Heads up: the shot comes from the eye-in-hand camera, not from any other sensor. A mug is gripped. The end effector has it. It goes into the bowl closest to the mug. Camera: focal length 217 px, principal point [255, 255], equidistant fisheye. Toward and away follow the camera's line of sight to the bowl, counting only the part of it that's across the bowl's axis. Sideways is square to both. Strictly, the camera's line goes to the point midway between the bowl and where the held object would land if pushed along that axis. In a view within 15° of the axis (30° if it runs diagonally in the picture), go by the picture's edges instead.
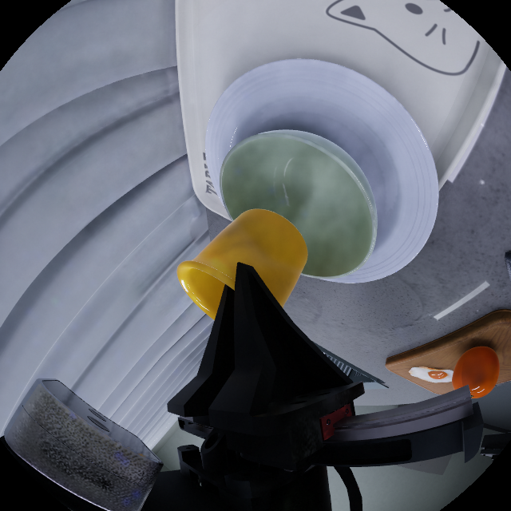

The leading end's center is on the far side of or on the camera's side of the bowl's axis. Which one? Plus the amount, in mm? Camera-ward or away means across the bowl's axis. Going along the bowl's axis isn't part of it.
far side, 24.2 mm

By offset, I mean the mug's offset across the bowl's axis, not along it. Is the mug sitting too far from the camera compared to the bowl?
Yes
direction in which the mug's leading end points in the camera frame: [0.51, -0.65, 0.57]
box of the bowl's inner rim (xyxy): [222, 136, 372, 277]
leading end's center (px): [270, 242]
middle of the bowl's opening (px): [287, 218]
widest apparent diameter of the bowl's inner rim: 169 px
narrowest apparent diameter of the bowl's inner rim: 116 px

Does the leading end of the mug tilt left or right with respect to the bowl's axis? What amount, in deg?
left, 1°
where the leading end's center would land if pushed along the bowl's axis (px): [277, 234]

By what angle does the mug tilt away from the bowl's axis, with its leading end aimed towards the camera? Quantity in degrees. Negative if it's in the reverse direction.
-6

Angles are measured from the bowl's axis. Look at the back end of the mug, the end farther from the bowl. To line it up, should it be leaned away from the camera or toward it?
Away
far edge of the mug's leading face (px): [256, 260]
